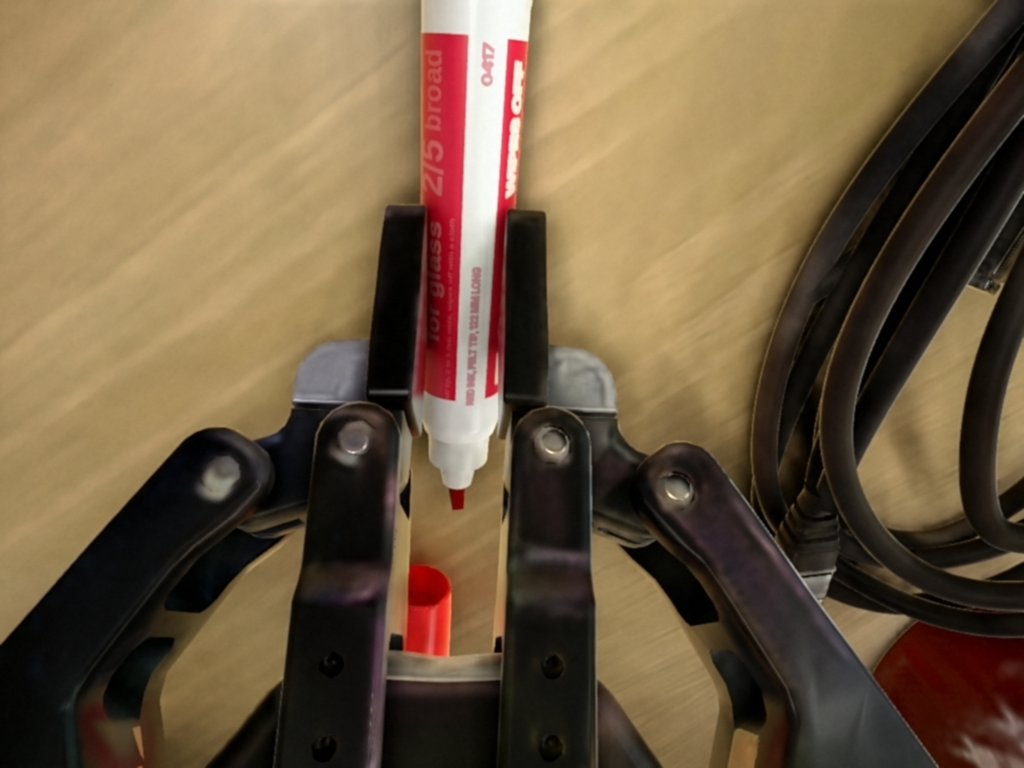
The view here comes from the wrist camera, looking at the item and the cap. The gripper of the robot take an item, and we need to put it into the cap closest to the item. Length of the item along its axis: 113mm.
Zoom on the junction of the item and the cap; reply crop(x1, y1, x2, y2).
crop(280, 320, 590, 630)
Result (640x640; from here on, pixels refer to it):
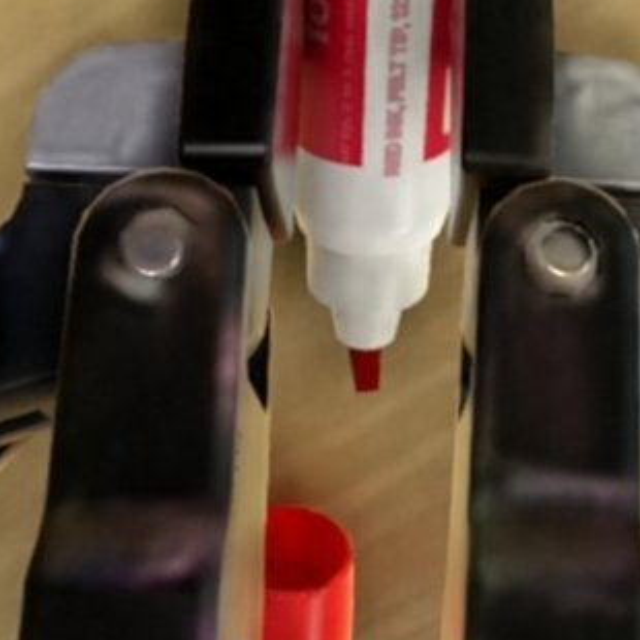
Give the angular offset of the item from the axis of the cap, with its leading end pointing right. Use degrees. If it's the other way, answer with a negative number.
4
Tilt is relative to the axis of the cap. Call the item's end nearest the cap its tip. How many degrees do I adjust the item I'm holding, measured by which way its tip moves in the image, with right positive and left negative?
-4°
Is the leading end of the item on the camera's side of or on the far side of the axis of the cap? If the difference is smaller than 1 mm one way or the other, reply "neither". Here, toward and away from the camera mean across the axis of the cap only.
neither
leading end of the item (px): (365,385)
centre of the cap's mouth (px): (287,548)
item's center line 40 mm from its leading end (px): (378,51)
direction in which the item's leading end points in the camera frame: [-0.07, 0.90, 0.43]
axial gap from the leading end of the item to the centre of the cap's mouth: 24 mm
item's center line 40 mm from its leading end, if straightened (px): (403,51)
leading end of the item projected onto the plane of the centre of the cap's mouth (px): (346,551)
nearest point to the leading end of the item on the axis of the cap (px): (303,381)
